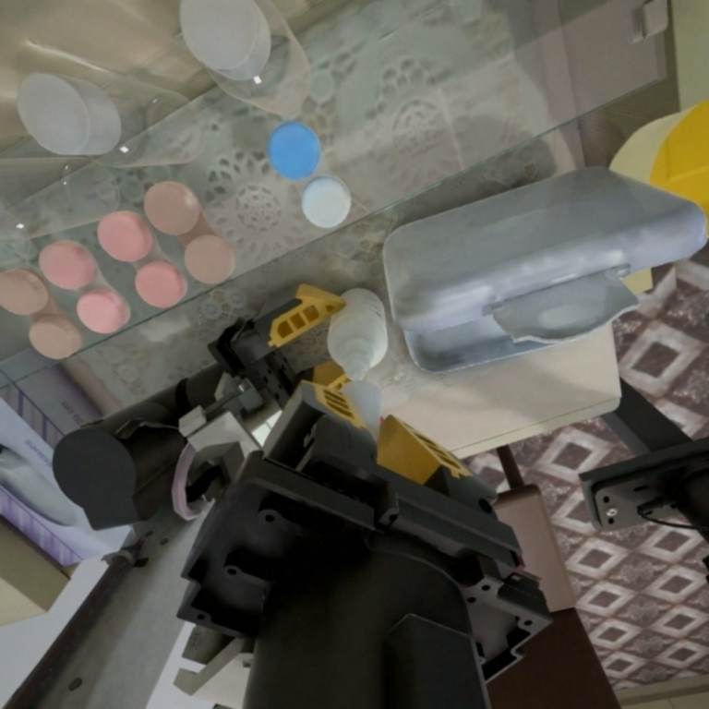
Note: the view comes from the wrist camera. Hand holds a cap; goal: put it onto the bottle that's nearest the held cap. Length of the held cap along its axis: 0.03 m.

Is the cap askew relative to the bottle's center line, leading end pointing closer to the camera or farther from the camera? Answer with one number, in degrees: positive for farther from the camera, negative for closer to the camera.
-4
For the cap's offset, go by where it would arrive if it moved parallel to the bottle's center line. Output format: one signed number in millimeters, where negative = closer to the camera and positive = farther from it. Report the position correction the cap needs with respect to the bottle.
5.2
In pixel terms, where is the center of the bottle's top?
[355, 377]
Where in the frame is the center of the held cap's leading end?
[360, 398]
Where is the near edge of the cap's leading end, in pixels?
[360, 379]
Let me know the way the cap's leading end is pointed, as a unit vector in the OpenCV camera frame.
[0.06, -0.52, 0.85]
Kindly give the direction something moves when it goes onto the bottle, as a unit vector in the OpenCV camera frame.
[0.02, -0.46, 0.89]
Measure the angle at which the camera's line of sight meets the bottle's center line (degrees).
31
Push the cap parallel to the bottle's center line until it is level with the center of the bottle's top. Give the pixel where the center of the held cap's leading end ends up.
[360, 370]
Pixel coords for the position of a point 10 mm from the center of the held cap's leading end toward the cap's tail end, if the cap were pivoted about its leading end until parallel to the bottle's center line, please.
[360, 408]
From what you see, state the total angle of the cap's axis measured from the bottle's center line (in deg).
4
